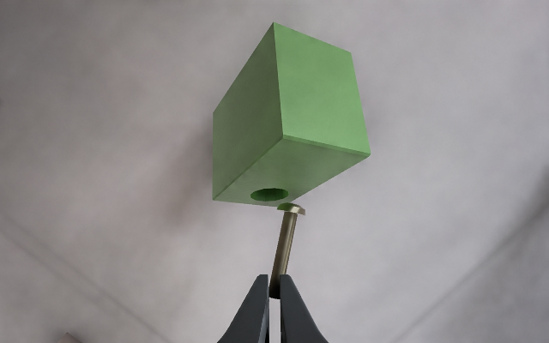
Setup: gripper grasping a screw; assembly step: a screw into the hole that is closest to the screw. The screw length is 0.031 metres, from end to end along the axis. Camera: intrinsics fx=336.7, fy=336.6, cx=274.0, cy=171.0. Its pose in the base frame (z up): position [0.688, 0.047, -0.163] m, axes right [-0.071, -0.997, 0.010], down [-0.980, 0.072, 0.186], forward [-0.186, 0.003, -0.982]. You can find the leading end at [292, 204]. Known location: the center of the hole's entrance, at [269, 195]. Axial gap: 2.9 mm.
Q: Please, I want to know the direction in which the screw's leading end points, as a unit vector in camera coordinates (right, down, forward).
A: [0.21, -0.96, 0.17]
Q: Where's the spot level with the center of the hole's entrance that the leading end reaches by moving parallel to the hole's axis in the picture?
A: [292, 196]
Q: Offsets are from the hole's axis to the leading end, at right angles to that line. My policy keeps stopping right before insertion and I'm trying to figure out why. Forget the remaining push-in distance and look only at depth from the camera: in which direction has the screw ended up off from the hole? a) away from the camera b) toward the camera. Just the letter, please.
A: a
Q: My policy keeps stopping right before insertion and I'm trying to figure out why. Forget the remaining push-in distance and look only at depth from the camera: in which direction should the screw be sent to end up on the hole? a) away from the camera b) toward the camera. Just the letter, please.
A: b
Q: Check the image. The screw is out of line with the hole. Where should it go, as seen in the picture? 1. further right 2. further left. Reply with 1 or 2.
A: 2
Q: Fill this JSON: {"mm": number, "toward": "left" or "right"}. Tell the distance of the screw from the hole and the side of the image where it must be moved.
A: {"mm": 7.6, "toward": "left"}
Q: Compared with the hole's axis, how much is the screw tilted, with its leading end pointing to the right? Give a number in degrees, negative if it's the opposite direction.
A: 16
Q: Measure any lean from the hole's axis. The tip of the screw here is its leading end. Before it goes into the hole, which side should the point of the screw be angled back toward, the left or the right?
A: It should be angled back toward the left.
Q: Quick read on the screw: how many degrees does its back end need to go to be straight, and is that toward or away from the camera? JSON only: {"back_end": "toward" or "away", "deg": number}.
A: {"back_end": "toward", "deg": 13}
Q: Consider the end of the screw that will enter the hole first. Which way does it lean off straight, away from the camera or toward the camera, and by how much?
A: Toward the camera, 13°
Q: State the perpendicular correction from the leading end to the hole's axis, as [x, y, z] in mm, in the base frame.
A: [1.7, 7.6, 2.5]
